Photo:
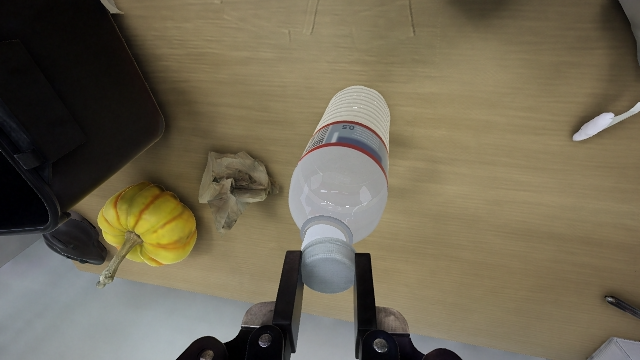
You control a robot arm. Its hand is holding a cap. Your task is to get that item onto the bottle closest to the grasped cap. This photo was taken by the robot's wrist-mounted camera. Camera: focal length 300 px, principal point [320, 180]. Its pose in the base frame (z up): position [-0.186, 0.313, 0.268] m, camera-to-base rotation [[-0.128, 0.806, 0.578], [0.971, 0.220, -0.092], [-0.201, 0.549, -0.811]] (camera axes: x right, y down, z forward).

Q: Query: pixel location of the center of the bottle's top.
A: [322, 252]
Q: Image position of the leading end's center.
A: [329, 257]
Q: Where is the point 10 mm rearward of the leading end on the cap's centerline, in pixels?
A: [328, 274]
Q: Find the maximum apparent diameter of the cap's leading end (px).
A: 57
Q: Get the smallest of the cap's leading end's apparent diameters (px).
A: 40
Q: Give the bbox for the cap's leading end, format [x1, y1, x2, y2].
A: [300, 236, 357, 276]
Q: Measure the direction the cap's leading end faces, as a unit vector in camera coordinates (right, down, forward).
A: [0.07, -0.54, 0.84]
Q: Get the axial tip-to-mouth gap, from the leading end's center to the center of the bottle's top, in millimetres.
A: 4.8
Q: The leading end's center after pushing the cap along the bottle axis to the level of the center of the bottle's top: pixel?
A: [330, 250]
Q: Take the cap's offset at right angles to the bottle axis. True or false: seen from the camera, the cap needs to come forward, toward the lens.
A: False
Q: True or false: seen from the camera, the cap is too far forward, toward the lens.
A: True
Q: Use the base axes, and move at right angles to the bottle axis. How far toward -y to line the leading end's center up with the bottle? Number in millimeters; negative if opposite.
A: +4.2
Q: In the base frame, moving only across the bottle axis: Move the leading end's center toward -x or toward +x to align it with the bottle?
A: +x
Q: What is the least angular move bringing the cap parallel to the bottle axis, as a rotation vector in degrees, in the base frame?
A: [7, 2, 0]
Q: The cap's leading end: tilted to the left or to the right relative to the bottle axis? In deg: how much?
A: 7° left
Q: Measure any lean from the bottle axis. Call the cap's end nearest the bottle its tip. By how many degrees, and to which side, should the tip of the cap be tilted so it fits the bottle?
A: 7° to the right
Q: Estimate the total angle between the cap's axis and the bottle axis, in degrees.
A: 8
